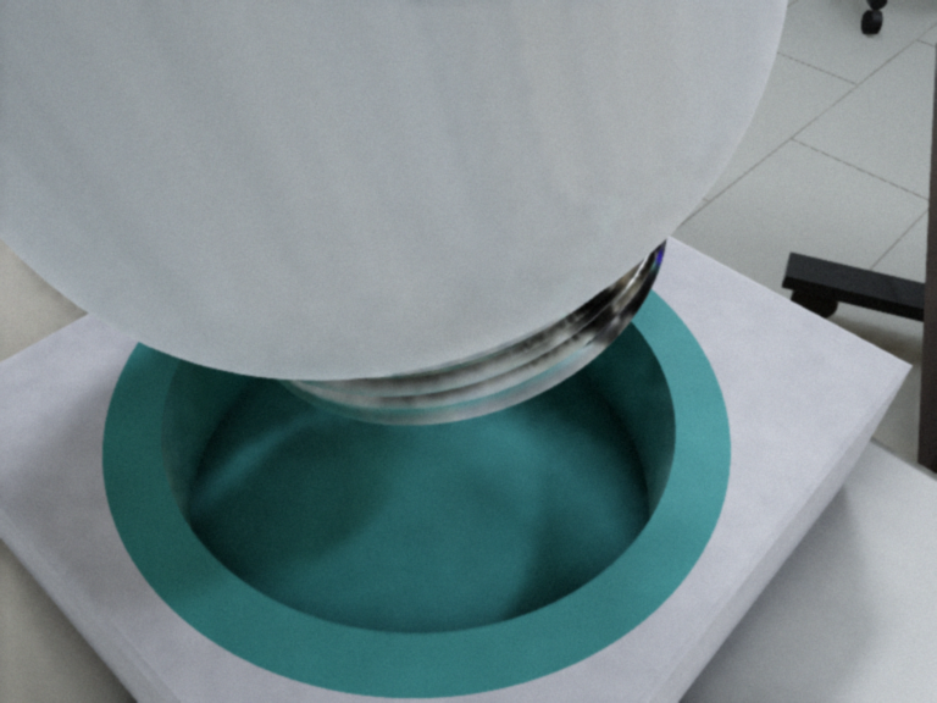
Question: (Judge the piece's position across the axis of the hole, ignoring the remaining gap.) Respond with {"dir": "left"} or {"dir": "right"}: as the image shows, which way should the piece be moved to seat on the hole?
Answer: {"dir": "left"}
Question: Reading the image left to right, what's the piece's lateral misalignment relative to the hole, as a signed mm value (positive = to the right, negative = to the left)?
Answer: +3.4 mm
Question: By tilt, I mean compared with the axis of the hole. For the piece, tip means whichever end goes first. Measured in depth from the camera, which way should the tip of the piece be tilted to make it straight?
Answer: Toward the camera
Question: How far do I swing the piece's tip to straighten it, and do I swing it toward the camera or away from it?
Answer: 7.0°, toward the camera
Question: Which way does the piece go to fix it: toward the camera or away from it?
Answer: Toward the camera, 17.5 mm.
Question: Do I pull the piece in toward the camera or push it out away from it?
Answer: Pull it in toward the camera, 17.5 mm.
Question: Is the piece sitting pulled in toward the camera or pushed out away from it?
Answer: Pushed out away from the camera, 17.5 mm.
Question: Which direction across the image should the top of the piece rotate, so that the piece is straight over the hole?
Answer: Right
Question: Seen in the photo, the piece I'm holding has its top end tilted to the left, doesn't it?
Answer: Yes
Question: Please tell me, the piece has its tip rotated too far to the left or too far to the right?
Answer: Too far to the right.
